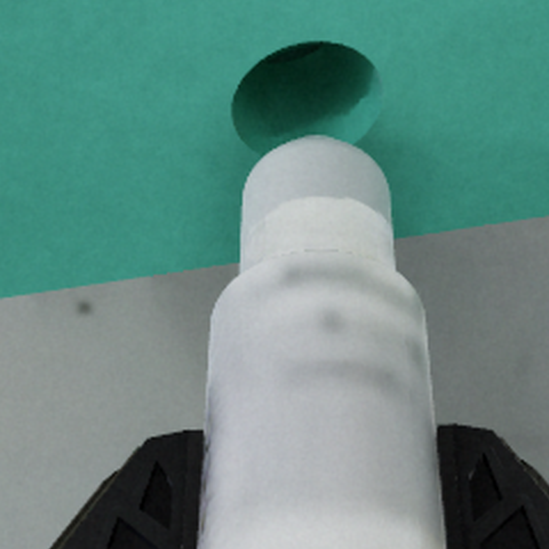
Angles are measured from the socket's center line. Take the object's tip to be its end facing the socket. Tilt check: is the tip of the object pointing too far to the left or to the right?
right
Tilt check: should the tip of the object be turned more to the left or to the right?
left
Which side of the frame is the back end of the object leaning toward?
Left
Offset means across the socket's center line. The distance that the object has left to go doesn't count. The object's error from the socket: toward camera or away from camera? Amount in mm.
Away from camera, 4 mm.
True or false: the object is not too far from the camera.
False
